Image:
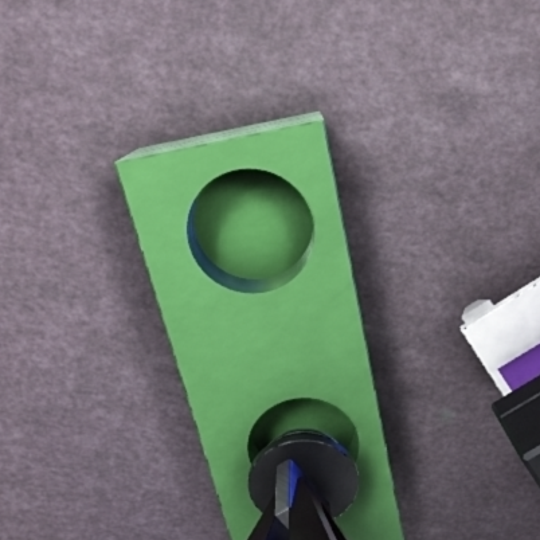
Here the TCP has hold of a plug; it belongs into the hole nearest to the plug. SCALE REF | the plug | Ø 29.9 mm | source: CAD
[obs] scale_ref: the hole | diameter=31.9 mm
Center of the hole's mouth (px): (303, 447)
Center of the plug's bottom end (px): (303, 457)
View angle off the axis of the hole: 31 deg
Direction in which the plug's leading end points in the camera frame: [-0.05, -0.46, 0.89]
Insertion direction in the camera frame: [-0.06, -0.37, 0.93]
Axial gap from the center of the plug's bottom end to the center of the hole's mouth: 1.2 mm
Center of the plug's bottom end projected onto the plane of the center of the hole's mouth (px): (303, 455)

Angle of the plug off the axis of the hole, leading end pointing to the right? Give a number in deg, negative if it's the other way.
0

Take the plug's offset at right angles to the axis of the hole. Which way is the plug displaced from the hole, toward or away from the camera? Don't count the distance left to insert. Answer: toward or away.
away

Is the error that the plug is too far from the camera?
Yes

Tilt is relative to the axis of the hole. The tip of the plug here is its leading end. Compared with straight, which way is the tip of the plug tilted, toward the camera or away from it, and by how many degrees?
Toward the camera, 6°

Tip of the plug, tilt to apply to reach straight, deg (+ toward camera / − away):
-6°
